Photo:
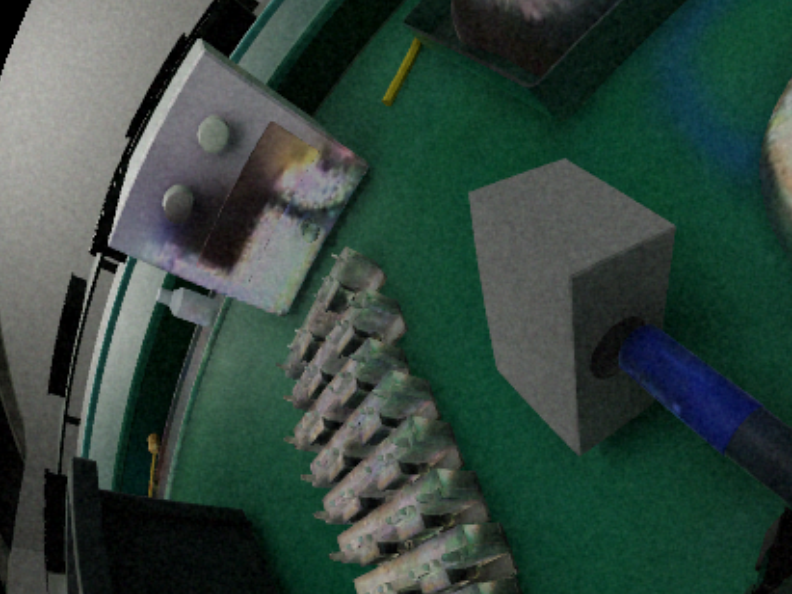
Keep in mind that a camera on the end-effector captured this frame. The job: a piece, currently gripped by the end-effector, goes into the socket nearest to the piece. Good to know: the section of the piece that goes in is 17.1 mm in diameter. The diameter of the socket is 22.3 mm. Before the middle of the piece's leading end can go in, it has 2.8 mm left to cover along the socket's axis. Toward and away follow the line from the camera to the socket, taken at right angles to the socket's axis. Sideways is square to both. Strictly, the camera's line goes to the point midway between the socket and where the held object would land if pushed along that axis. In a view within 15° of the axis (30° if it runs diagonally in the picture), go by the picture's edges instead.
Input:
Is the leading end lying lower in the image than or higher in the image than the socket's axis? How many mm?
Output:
4.0 mm higher
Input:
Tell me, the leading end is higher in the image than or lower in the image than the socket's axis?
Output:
higher
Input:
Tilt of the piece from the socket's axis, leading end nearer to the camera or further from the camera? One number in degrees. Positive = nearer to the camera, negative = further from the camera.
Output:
0
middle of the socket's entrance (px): (619, 348)
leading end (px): (636, 345)
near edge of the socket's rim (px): (603, 335)
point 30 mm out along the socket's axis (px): (692, 408)
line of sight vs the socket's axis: 60°
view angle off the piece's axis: 60°
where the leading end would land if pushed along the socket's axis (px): (629, 340)
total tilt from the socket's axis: 1°
